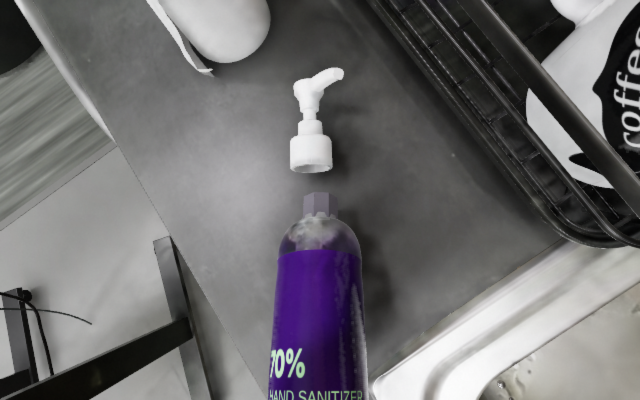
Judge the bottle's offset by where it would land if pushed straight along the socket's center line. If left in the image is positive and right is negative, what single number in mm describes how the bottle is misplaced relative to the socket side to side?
-5 mm
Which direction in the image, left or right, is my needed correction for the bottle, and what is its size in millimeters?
Left, 5 mm
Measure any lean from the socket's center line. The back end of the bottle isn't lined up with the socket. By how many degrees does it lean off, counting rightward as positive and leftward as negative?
-2.7°
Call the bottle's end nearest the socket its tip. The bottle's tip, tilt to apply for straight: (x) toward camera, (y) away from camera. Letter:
x
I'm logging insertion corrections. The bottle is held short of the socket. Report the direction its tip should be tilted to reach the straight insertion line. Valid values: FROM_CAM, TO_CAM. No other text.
TO_CAM
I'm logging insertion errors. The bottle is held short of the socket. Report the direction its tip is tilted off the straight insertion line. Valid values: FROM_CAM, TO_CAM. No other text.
FROM_CAM
